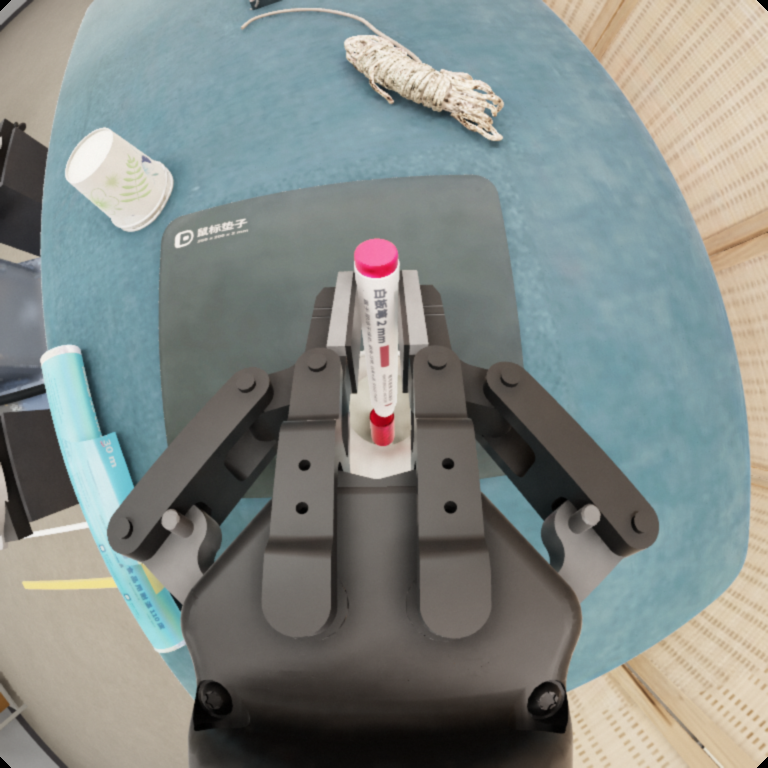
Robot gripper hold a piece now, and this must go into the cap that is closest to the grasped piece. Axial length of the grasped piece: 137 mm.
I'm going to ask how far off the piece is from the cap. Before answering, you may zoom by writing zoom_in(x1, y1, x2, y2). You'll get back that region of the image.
zoom_in(340, 370, 440, 470)
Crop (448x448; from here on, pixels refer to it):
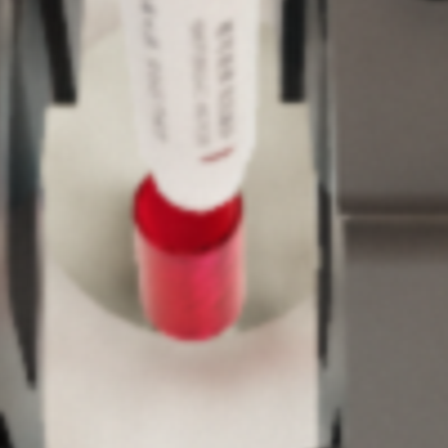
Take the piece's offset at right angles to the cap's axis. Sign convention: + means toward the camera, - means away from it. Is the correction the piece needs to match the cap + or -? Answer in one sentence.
The correction is -.
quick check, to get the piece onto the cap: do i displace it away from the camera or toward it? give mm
away from the camera, 1.6 mm
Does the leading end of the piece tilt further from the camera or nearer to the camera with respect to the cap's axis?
further
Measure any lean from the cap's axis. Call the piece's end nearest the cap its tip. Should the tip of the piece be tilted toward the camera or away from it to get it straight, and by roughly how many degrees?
Toward the camera, 7°
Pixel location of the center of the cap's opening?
(187, 206)
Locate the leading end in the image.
(200, 202)
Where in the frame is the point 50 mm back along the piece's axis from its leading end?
(192, 43)
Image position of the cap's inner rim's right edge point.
(235, 203)
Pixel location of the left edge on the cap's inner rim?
(138, 208)
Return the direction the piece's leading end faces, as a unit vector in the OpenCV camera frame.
[0.02, 0.43, 0.90]
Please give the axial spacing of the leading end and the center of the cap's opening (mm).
4.1 mm
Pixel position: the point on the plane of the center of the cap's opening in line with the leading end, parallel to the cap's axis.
(201, 215)
